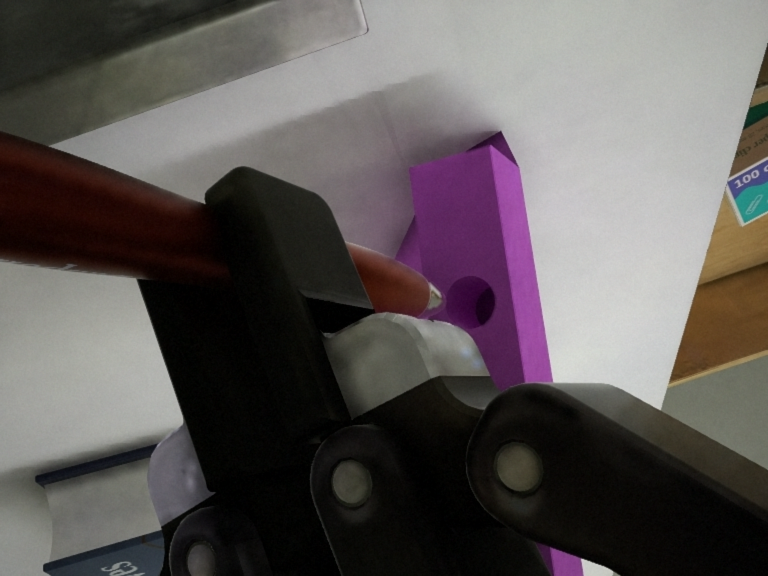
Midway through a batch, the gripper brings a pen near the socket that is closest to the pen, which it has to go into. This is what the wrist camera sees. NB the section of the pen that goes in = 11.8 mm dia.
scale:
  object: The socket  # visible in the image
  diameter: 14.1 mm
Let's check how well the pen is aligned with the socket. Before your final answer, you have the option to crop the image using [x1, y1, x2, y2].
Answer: [350, 230, 580, 460]
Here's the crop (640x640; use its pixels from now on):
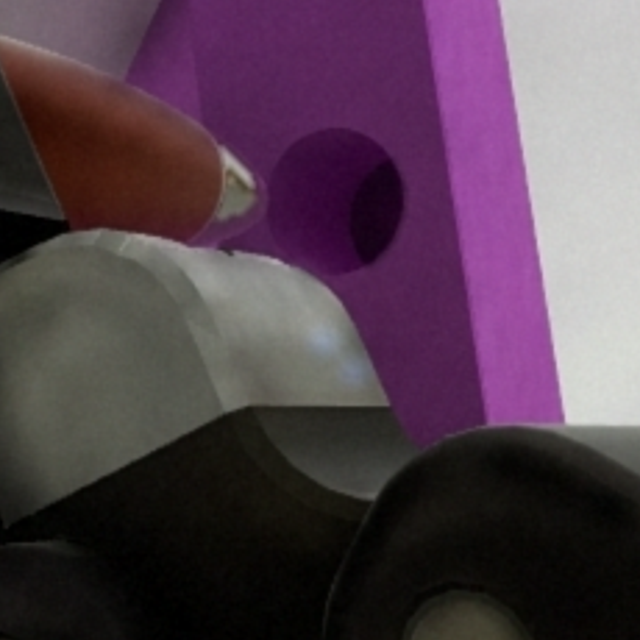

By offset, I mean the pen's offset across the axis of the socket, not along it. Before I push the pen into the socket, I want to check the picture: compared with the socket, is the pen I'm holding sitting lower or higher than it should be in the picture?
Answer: lower

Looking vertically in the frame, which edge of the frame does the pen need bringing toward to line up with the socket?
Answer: The top edge

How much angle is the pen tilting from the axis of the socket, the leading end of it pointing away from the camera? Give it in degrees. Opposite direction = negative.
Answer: -1

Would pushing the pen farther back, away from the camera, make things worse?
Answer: No

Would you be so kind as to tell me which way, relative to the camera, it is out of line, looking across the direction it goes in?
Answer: Toward the camera
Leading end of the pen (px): (248, 201)
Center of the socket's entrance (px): (333, 201)
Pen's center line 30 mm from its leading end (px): (70, 156)
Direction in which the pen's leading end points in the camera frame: [0.47, 0.12, 0.88]
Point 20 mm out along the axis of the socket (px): (250, 181)
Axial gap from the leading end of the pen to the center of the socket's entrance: 32.1 mm
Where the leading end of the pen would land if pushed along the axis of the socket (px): (383, 231)
